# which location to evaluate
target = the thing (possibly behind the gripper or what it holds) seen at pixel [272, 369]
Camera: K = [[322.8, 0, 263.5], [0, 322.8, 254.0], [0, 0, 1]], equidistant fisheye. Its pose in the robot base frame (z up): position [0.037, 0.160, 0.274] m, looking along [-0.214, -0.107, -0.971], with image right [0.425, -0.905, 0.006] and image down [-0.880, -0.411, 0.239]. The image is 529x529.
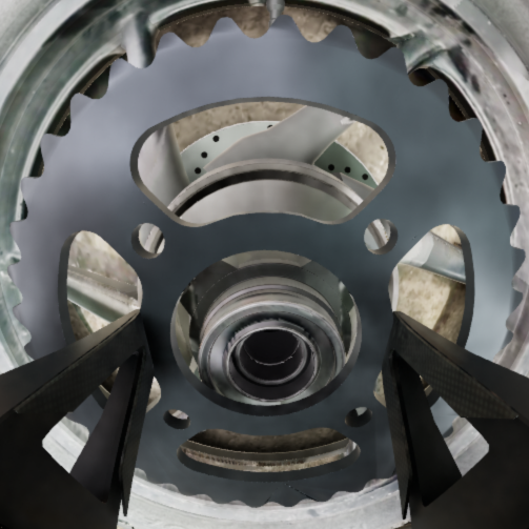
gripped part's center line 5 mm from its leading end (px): (266,343)
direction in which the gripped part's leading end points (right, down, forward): [0.01, -0.25, 0.97]
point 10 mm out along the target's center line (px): (273,386)
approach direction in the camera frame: [-0.01, -0.24, 0.97]
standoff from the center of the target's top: 7.6 mm
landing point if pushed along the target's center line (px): (265,325)

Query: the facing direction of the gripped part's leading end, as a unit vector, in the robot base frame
[0.02, -0.01, -1.00]

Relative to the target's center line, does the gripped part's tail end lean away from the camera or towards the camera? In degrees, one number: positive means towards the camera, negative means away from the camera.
-1

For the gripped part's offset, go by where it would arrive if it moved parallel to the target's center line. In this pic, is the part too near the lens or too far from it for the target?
Too near

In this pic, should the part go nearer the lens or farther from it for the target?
Farther

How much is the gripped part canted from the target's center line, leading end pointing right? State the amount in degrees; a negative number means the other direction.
+1

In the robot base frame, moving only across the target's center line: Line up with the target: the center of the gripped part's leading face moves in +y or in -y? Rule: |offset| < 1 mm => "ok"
-y

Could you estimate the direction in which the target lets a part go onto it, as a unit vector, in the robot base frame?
[0.00, 0.00, -1.00]

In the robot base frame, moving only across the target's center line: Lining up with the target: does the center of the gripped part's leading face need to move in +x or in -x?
-x
